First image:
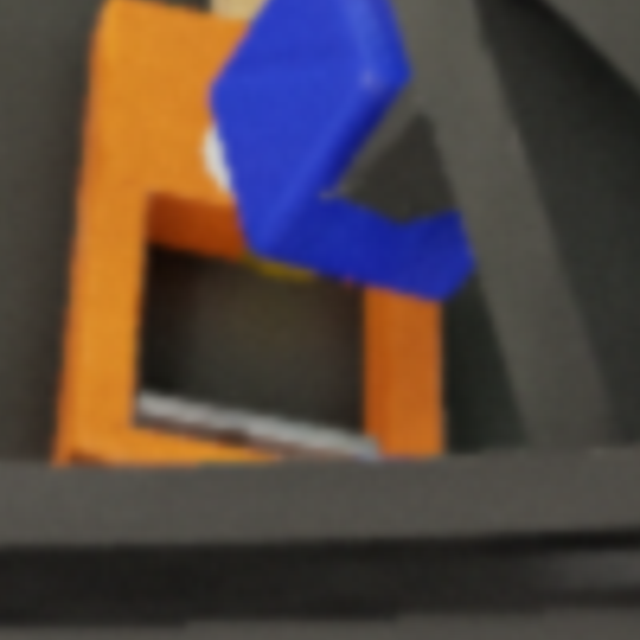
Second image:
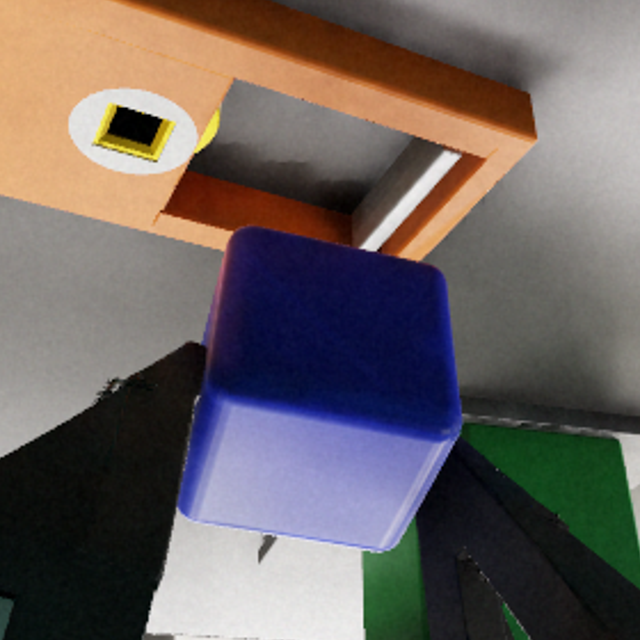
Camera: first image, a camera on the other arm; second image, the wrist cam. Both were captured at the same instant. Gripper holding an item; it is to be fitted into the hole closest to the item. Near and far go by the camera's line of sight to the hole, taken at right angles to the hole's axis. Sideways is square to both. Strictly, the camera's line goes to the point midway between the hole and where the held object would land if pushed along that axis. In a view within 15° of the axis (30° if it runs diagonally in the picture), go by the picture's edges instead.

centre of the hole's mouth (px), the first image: (266, 327)
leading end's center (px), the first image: (320, 203)
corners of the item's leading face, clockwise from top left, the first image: (200, 97), (390, 151), (443, 312), (243, 260)
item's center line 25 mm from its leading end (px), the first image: (397, 93)
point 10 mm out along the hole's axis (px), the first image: (282, 289)
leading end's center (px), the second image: (317, 311)
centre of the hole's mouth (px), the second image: (317, 186)
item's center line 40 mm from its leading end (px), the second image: (312, 479)
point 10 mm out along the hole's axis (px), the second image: (318, 224)
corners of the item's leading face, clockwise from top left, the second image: (238, 216), (445, 261), (384, 391), (201, 356)
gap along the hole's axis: 31.1 mm
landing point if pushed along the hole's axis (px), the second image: (316, 185)
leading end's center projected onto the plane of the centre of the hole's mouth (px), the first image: (267, 326)
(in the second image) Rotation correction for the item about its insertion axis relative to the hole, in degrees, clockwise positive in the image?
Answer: +10
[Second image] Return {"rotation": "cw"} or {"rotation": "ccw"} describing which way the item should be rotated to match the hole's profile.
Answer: {"rotation": "cw"}
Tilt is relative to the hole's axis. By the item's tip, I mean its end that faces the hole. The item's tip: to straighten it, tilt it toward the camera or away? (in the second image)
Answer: Toward, by 15°.
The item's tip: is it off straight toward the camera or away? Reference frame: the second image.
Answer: Away, by 15°.
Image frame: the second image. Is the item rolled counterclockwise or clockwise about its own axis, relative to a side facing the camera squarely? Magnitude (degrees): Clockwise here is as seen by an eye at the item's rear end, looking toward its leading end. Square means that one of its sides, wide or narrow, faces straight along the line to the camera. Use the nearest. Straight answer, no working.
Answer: clockwise, 13°
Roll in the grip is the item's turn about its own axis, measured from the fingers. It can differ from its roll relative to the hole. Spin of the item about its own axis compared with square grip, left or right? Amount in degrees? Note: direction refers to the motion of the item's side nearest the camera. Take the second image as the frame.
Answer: left, 10°
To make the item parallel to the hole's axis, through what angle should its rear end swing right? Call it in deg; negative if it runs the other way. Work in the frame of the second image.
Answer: 1
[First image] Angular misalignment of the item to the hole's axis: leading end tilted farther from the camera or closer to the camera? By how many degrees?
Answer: closer, 11°
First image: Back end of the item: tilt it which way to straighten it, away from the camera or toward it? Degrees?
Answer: Toward the camera, 11°
